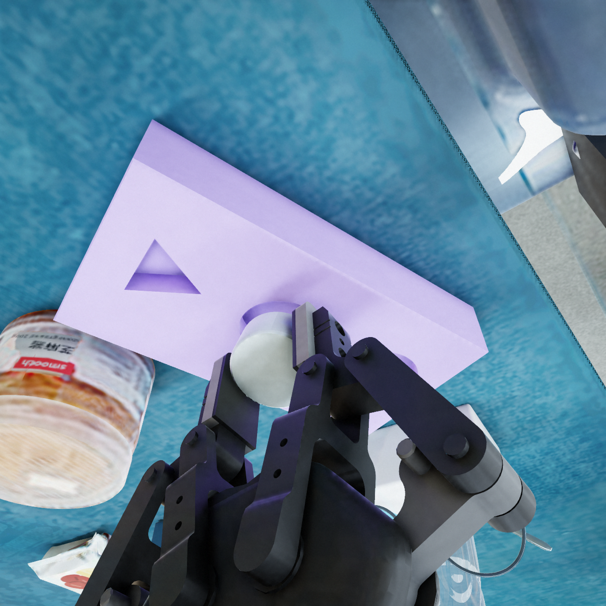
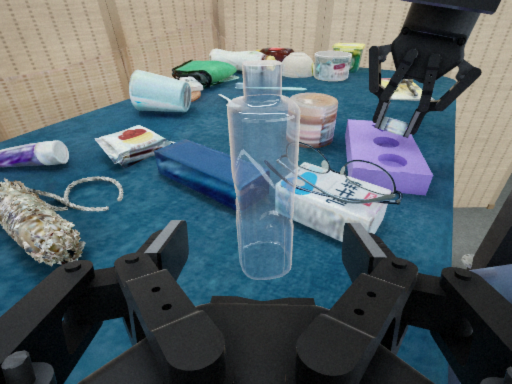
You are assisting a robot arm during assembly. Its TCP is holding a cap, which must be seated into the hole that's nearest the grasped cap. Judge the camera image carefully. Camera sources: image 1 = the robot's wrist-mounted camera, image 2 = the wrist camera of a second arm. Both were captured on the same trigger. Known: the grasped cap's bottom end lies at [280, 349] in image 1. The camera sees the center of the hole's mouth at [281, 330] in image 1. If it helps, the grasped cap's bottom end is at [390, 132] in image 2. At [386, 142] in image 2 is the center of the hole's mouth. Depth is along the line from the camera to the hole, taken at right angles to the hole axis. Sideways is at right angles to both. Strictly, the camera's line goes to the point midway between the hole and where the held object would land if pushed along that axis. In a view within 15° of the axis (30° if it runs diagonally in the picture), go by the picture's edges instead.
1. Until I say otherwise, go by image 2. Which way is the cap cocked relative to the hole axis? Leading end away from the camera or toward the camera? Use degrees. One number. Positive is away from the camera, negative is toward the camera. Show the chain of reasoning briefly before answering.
If it were straight, the cap would be seen about 69° from end-on
It's seen about 90° from end-on
Its back end leans 90 - 69 = 21° away from the camera, so its leading end points toward the camera
So: -21

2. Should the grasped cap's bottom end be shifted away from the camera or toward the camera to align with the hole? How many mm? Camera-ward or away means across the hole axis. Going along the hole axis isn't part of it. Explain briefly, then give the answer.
Image 2: leading end at [390, 132], hole at [386, 142]
Image 1: leading end at [280, 349], hole at [281, 330]
Let g be the gap along the axis, d the offset away from image 2's camera, and s the offset to the right in image 2
s ≈ 3.2 mm
In image 2 it looks 14.2 mm out along the axis: 0.92 g + 0.39 d = 14.2
In image 1 it looks 7.7 mm out along the axis: 0.73 g - 0.47 d - 0.49 s = 7.7
Solving: g = 14.3 mm, d = 2.6 mm
So: 2.6 mm toward

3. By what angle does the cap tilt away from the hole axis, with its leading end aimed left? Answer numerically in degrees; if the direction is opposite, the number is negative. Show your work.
Leading end at [390, 132]
10 mm back along its center line: [393, 125]
If it were straight, that would be at [392, 125]
The difference has a component of 1.2 px right
At about 0.76 px/mm, that's 1.2 / 0.76 = 1.6 mm
Its back end leans asin(1.6 / 10) = 9° that way, so its leading end points left
So: 9

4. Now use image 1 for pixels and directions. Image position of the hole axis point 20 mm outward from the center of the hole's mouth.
[279, 366]

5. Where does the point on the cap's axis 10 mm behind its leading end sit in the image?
[276, 361]

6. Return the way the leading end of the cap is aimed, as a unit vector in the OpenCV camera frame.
[0.13, -0.37, 0.92]

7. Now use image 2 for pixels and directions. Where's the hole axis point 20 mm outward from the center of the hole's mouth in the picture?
[389, 129]

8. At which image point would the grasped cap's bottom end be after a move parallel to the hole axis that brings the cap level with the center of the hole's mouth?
[388, 141]

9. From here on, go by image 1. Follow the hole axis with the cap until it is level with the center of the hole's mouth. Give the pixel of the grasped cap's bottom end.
[281, 324]
